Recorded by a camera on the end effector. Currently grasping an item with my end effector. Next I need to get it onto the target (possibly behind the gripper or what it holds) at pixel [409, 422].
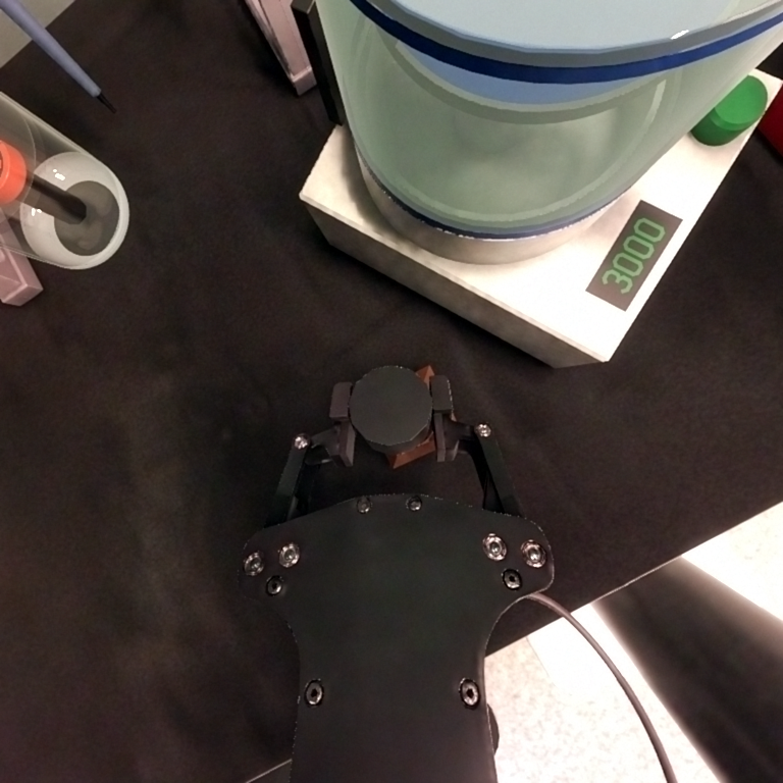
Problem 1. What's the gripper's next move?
Tilt the item's tail end 23° toward the bottom of the picture, pivoting on its leading end. Shift the item 0.0068 m to the right and 0.0028 m toward the bottom of the picture. Then guide it straight on.
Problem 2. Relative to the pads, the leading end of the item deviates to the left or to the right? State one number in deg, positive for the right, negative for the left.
0
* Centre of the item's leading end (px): (394, 418)
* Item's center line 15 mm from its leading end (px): (391, 408)
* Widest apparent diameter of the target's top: 50 px
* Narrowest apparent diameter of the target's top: 48 px
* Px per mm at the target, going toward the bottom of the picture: 2.0
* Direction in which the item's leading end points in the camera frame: [0.09, 0.37, 0.92]
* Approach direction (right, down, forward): [0.10, -0.01, 0.99]
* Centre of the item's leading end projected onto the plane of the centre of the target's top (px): (395, 417)
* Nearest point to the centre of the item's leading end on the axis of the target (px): (408, 424)
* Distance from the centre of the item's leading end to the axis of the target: 0.0074 m
